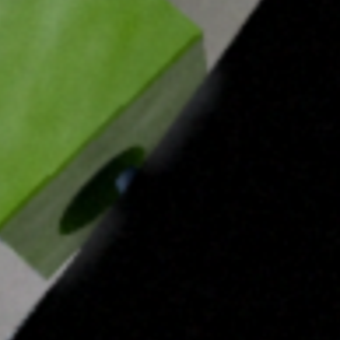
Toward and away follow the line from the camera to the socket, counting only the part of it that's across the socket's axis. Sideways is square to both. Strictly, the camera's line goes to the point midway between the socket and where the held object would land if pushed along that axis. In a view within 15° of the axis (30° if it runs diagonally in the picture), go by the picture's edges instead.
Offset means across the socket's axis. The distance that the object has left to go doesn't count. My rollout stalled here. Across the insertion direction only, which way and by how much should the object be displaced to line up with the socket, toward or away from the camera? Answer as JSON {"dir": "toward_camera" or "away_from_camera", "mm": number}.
{"dir": "away_from_camera", "mm": 8}
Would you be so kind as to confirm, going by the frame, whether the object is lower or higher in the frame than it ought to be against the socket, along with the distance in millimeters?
Higher, 3 mm
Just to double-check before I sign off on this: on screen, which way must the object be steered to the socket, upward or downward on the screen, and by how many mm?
Downward, 3 mm
